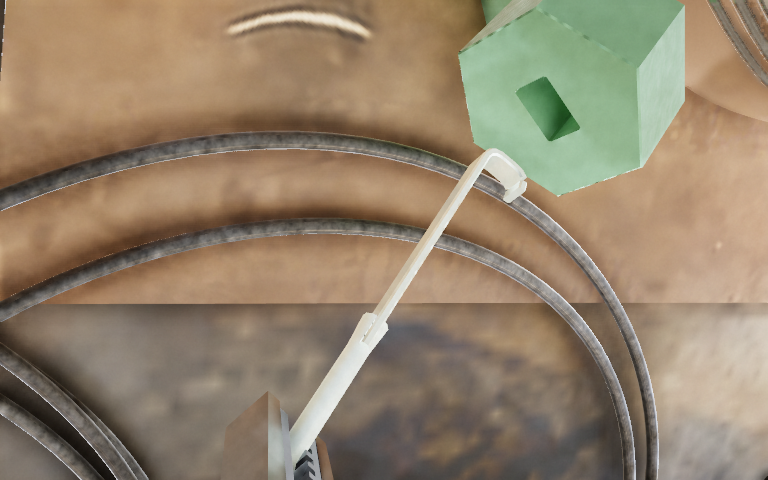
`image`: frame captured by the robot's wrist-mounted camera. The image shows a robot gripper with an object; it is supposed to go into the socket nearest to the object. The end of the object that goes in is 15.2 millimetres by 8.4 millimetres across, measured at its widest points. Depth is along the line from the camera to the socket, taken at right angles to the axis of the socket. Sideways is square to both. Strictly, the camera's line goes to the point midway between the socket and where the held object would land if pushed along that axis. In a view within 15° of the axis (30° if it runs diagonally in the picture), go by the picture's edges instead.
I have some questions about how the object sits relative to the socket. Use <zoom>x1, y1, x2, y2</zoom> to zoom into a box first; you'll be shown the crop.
<zoom>250, 0, 610, 360</zoom>
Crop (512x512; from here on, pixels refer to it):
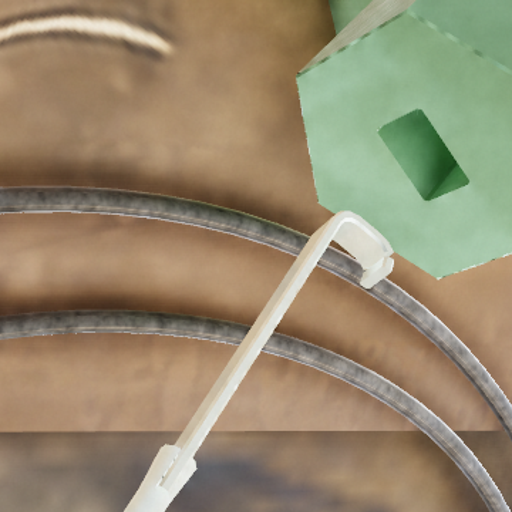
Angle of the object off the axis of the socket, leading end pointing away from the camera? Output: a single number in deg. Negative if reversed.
-3
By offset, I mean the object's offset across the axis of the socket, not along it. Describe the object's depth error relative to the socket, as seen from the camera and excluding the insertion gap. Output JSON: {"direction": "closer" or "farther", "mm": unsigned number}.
{"direction": "closer", "mm": 2}
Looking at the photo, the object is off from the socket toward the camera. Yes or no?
Yes
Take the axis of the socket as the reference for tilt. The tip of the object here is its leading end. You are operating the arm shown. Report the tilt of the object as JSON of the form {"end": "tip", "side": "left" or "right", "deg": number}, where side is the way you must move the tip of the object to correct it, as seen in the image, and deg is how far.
{"end": "tip", "side": "right", "deg": 6}
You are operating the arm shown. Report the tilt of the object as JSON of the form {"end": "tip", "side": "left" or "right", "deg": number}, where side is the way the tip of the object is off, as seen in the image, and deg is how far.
{"end": "tip", "side": "left", "deg": 6}
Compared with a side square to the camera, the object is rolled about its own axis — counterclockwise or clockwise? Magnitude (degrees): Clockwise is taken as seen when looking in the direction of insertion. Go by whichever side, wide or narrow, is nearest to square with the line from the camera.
13° clockwise
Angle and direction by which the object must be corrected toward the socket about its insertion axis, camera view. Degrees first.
13° clockwise
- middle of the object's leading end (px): [361, 235]
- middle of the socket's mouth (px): [422, 156]
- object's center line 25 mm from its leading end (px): [307, 323]
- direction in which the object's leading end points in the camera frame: [0.48, -0.69, 0.55]
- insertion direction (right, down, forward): [0.54, -0.60, 0.59]
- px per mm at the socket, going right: 4.8
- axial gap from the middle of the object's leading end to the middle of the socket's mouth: 3.2 cm
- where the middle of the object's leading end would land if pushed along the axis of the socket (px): [430, 151]
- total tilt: 7°
